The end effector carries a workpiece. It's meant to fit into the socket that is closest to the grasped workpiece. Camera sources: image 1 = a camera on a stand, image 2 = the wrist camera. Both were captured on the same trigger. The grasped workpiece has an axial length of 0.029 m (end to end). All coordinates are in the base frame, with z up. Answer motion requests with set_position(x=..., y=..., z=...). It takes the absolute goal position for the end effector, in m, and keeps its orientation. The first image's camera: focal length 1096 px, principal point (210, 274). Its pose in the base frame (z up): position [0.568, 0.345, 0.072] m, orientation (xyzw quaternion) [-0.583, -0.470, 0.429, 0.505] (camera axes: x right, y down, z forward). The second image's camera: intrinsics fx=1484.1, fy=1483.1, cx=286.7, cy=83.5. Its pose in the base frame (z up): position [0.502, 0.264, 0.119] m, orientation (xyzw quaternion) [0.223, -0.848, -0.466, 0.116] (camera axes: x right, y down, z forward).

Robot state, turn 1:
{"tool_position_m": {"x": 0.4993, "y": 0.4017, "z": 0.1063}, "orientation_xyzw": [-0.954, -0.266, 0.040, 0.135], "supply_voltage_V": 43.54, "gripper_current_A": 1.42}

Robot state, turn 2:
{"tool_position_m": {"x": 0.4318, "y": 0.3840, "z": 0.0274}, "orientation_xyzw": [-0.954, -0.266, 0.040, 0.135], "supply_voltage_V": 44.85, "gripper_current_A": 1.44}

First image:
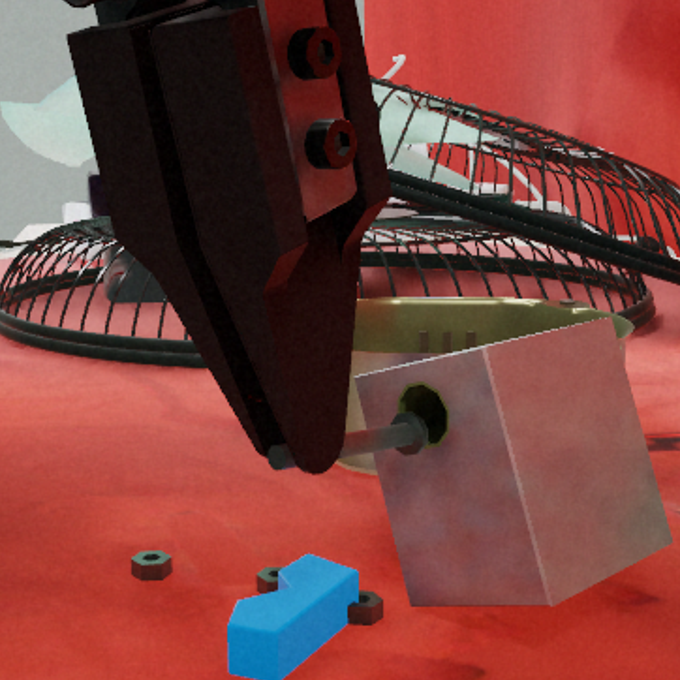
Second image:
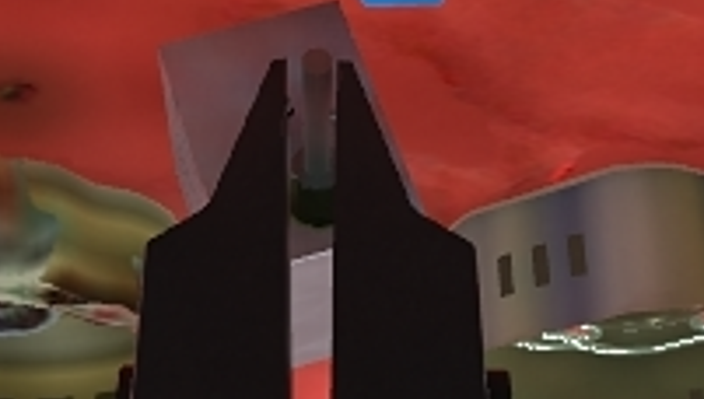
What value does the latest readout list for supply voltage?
44.85 V
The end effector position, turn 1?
{"x": 0.4993, "y": 0.4017, "z": 0.1063}
